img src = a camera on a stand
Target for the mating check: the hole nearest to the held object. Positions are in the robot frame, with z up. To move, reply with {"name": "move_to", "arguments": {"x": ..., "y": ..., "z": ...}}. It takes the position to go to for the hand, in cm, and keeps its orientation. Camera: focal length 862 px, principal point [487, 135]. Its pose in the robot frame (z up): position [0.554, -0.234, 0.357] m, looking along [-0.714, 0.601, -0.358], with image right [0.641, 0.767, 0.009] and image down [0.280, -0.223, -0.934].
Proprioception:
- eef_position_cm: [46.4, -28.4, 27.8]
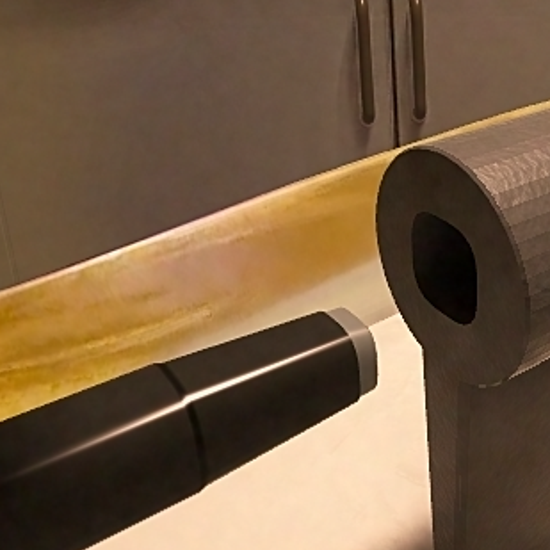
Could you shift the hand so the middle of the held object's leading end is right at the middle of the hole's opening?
{"name": "move_to", "arguments": {"x": 45.9, "y": -26.6, "z": 28.2}}
